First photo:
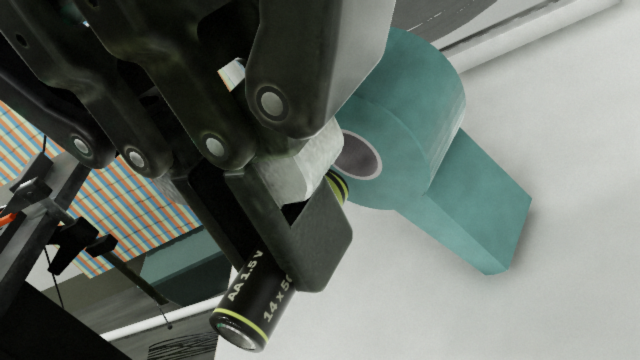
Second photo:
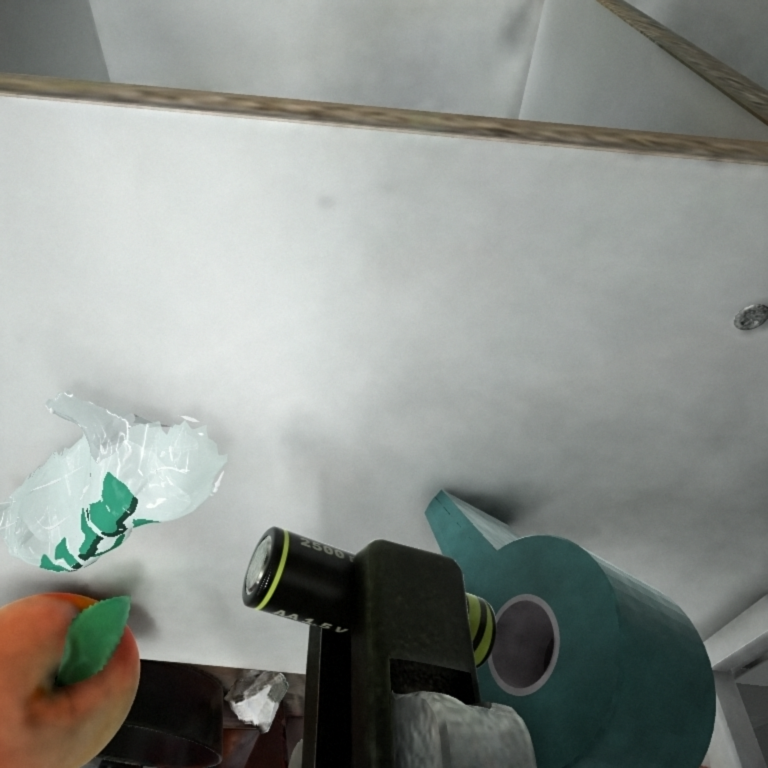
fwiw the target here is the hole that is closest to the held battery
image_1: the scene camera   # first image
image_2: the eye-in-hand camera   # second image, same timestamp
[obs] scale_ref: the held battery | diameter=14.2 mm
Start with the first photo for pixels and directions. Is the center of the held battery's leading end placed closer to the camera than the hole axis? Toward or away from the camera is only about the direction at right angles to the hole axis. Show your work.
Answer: The first photo: leading end at (328, 179), hole at (350, 155)
The second photo: leading end at (480, 635), hole at (521, 642)
Let g be the gap along the axis, d the offset away from the first photo's camera, and s the offset to the right in the first photo
s ≈ -1.3 mm
In the first photo it looks 9.1 mm out along the axis: 0.81 g + 0.58 d = 9.1
In the second photo it looks 1.8 mm across the axis (down is positive): -0.94 d - 0.34 s = 1.8
Solving: g = 12.3 mm, d = -1.4 mm
Final answer: yes

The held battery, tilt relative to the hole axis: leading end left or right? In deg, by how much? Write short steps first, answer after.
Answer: Leading end at (328, 179)
50 mm back along its center line: (236, 334)
If it were straight, that would be at (225, 333)
The difference has a component of 9.7 px right
At about 4.43 px/mm, that's 9.7 / 4.43 = 2.2 mm
Its rear end leans asin(2.2 / 50) = 3° that way, so its leading end points left
Final answer: left, 3 deg

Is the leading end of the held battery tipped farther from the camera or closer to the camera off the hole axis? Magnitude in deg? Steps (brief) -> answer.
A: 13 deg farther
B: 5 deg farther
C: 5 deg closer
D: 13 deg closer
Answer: If it were straight, the held battery would be seen about 58° from end-on
It's seen about 53° from end-on
Its rear end leans 58 - 53 = 5° closer to the camera, so its leading end points farther from the camera
Final answer: B
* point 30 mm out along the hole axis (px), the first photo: (300, 231)
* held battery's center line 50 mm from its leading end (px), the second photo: (260, 564)
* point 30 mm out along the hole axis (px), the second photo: (416, 598)
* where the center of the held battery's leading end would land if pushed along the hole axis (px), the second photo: (521, 651)
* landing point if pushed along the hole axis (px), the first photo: (348, 150)

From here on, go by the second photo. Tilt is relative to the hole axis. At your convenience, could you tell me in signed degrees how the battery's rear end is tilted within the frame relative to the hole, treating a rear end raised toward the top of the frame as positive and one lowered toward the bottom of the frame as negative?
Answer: -4°

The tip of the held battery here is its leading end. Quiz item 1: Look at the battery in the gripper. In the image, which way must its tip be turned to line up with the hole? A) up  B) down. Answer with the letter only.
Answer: B

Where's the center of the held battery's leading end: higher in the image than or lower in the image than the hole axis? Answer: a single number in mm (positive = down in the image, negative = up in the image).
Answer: 1.8

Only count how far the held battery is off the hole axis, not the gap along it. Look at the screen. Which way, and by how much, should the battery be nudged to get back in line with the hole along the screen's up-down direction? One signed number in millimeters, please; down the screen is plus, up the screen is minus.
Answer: -1.8 mm

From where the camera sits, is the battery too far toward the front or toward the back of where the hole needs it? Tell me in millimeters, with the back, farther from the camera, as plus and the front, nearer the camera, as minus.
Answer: -0.7 mm

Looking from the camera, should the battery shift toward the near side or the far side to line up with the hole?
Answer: Far side
